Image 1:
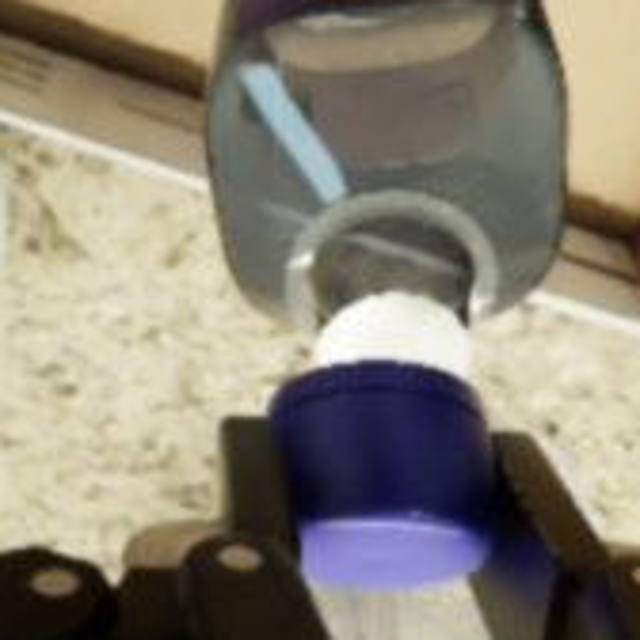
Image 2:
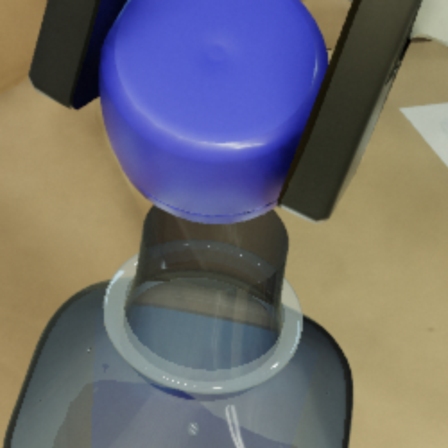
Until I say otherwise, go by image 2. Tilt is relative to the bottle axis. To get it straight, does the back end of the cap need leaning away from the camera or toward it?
Away from the camera
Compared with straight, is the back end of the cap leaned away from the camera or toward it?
Toward the camera
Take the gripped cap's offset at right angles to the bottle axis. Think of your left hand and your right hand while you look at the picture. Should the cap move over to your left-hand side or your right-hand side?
It should move over to the right-hand side.
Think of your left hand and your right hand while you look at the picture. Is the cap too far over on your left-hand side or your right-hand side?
It's too far over on the left-hand side.
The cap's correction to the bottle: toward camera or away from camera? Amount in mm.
Toward camera, 4.3 mm.
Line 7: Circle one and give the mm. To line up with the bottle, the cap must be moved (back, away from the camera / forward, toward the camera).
Forward, toward the camera, 4.3 mm
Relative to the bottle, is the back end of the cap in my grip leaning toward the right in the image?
No
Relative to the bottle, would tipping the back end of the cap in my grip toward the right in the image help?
Yes
